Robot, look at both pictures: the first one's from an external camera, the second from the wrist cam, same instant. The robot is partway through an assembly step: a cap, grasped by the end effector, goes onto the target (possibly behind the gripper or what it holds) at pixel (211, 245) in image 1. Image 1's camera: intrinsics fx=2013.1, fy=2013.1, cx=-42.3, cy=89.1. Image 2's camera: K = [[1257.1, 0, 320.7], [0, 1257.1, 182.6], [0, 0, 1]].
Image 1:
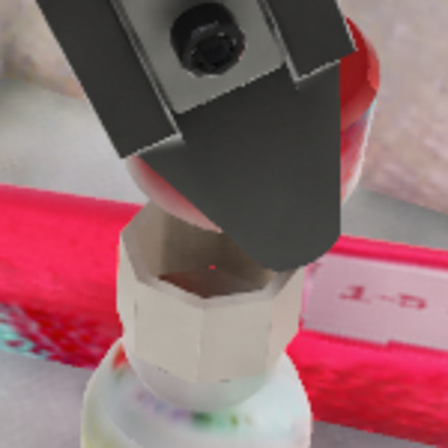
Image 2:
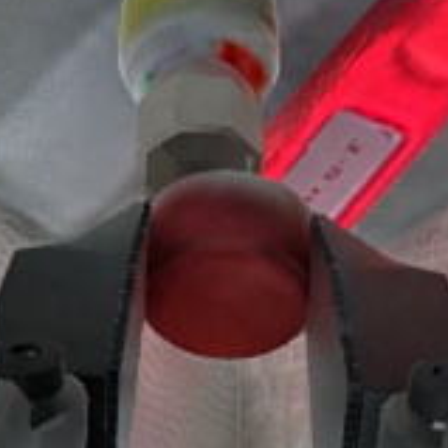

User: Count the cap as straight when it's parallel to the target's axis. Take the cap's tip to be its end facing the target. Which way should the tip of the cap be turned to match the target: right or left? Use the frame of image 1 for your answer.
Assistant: Right

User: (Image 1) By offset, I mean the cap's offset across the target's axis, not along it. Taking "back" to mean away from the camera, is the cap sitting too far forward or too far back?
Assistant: too far back

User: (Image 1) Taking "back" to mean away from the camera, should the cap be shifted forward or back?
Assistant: forward

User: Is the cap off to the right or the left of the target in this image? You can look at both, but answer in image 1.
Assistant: The right

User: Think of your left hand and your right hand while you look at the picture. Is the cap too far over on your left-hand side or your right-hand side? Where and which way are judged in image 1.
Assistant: It's too far over on the right-hand side.

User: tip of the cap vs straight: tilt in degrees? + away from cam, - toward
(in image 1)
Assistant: +4.0°

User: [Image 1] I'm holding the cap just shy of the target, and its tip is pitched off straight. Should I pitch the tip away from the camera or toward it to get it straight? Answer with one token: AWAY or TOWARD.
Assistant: TOWARD
